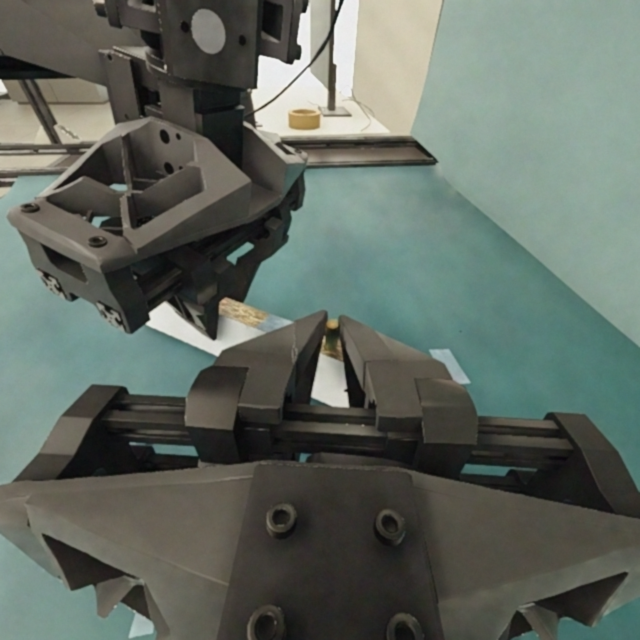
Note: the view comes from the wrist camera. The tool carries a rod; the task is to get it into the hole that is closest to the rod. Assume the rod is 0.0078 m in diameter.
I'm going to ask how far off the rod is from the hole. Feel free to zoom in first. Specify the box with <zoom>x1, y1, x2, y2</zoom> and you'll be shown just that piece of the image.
<zoom>260, 270, 360, 370</zoom>
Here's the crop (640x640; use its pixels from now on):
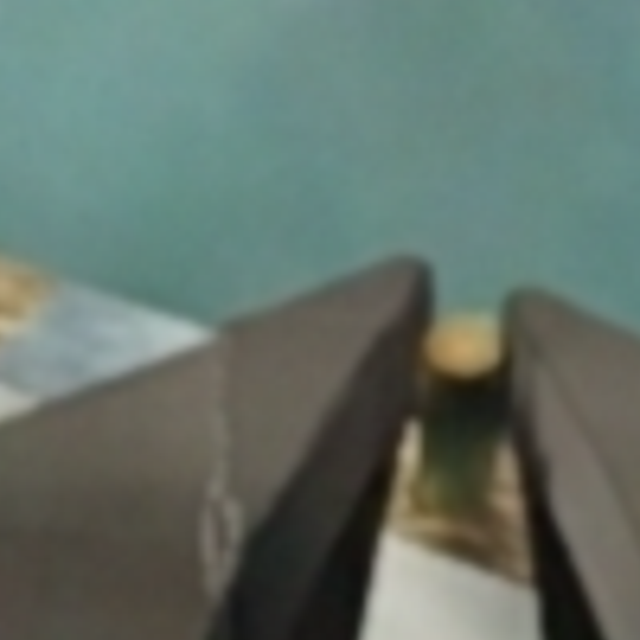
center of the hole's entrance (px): (447, 489)
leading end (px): (453, 492)
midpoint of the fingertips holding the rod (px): (467, 318)
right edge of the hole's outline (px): (490, 492)
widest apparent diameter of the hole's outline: 85 px
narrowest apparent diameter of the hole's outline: 64 px
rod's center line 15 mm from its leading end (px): (460, 406)
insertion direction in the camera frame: [-0.02, 0.71, 0.70]
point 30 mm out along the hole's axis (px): (464, 257)
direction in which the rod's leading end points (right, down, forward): [-0.01, 0.57, 0.82]
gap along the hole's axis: 3.4 mm
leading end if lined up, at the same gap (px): (449, 465)
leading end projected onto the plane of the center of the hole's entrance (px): (452, 516)

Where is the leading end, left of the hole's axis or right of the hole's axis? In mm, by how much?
0.6 mm right

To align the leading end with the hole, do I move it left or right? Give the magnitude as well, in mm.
0.6 mm left

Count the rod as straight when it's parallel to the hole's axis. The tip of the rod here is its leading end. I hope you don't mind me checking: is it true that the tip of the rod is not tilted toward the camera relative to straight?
Yes

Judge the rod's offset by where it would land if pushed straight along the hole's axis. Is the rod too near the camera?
Yes

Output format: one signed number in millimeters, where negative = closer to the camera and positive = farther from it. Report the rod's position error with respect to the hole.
-3.3
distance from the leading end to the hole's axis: 3.3 mm
